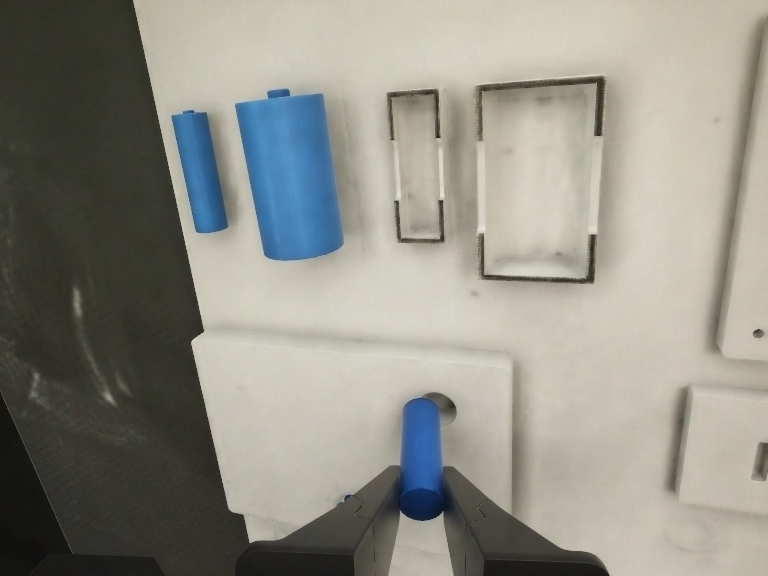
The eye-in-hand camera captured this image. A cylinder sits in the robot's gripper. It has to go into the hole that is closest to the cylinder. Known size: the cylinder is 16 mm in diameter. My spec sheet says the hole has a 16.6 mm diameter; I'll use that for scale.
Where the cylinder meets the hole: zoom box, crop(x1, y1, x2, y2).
crop(320, 360, 480, 520)
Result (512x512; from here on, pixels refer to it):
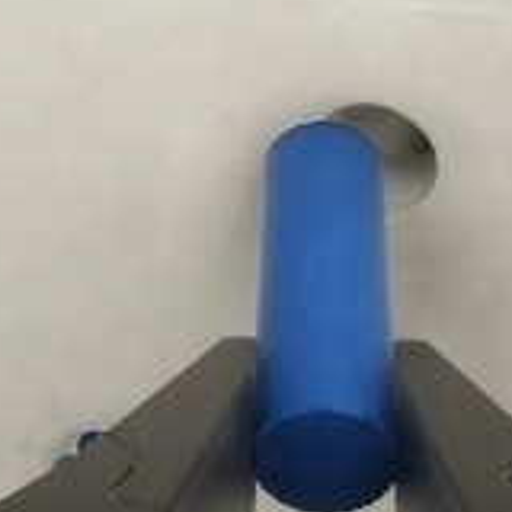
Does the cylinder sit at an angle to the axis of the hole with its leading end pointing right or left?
left
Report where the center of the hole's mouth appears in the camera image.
(374, 159)
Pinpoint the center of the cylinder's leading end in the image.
(322, 169)
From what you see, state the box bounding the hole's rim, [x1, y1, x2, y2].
[312, 104, 435, 213]
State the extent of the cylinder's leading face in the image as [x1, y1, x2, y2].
[262, 119, 383, 217]
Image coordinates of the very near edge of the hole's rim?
(395, 111)
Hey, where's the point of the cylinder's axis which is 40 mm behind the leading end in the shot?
(324, 397)
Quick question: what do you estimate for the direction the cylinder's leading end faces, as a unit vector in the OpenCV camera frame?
[0.06, -0.42, 0.90]
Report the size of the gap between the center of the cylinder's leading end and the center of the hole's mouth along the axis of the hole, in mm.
4.3 mm
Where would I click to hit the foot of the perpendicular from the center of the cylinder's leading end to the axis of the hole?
(366, 178)
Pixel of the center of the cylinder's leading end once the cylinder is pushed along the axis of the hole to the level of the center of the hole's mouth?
(331, 150)
